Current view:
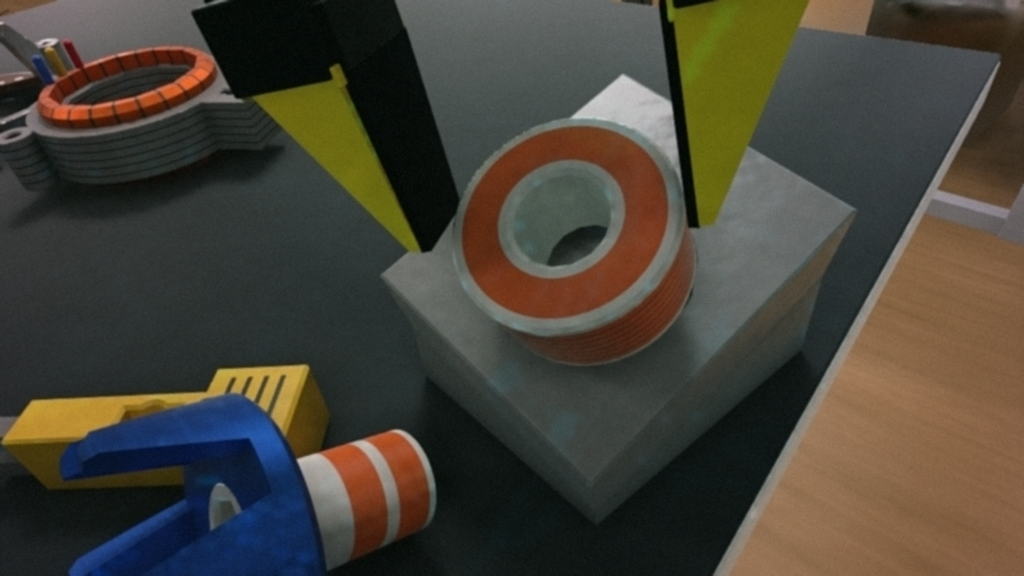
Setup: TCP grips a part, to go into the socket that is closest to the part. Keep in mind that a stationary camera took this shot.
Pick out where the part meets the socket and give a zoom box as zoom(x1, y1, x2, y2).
zoom(420, 80, 820, 480)
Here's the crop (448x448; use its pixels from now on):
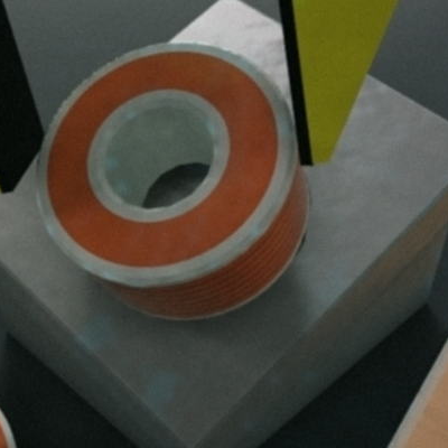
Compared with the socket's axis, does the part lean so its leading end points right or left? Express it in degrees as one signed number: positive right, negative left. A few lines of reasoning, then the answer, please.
Leading end at (190, 208)
20 mm back along its center line: (161, 162)
If it were straight, that would be at (184, 147)
The difference has a component of 24.3 px left
At about 6.02 px/mm, that's 24.3 / 6.02 = 4.0 mm
Its back end leans asin(4.0 / 20) = 12° that way, so its leading end points right
Final answer: 12
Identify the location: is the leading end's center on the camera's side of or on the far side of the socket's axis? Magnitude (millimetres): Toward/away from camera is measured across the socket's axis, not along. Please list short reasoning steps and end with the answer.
Leading end at (190, 208), socket at (192, 201)
Gap along the axis ≈ 8.9 mm
Pushed straight in, it lands at (192, 231)
Its miss has a component of 30.0 px towards the camera
Scale that way ≈ 4.22 px/mm
Offset = 30.0 / 4.22 = 7.1 mm
Final answer: camera's side, 7.1 mm
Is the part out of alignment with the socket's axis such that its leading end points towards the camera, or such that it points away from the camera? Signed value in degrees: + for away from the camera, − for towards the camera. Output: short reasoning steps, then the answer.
Leading end at (190, 208)
20 mm back along its center line: (161, 162)
If it were straight, that would be at (184, 147)
The difference has a component of 10.9 px towards the camera
At about 4.92 px/mm, that's 10.9 / 4.92 = 2.2 mm
Its back end leans asin(2.2 / 20) = 6° that way, so its leading end points away from the camera
Final answer: 6
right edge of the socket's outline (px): (310, 190)
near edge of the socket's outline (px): (201, 308)
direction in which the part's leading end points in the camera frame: [0.35, 0.36, 0.87]
